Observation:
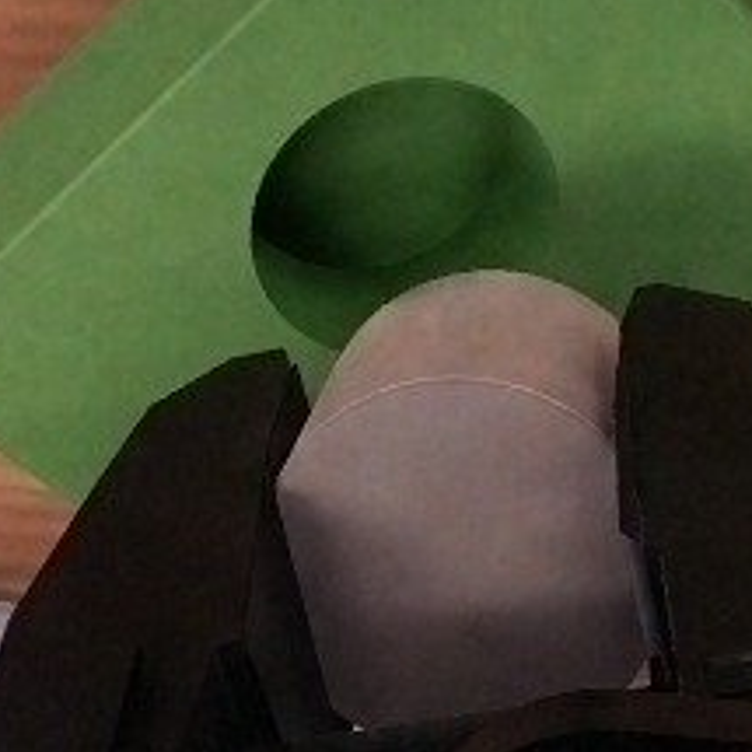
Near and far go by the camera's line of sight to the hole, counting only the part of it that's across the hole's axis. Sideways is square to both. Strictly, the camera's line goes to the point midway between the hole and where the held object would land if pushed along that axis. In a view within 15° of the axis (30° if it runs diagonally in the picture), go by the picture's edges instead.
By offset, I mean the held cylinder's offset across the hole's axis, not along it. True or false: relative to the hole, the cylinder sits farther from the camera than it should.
True
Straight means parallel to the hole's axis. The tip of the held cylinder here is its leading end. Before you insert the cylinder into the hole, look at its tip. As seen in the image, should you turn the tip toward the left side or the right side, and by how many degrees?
The left side, 12 degrees
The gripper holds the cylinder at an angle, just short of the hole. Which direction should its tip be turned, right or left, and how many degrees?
Left, 12 degrees
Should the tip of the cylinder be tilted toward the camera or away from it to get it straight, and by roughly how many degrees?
Toward the camera, 22°
